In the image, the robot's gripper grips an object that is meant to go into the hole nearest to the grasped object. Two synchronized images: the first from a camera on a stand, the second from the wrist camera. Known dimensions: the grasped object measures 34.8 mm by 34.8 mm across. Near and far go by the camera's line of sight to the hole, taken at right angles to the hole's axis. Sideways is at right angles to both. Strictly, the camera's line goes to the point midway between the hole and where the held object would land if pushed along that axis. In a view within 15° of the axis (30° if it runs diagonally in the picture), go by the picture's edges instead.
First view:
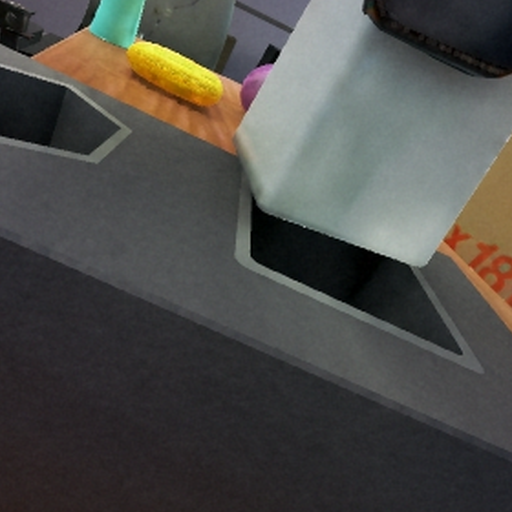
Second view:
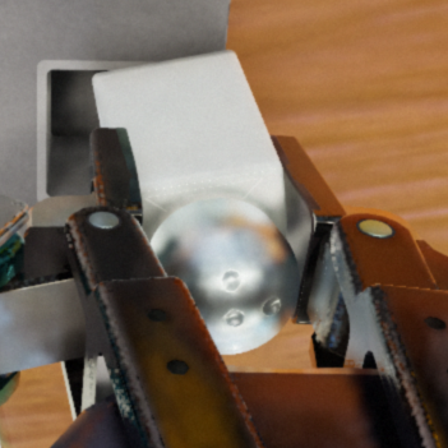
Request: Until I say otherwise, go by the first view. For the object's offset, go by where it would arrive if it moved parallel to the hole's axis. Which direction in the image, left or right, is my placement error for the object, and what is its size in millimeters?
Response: Left, 8.9 mm

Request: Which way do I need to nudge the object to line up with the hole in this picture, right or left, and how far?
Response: Right, 8.9 mm

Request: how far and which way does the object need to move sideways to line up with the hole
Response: 8.9 mm right

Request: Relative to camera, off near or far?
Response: Far
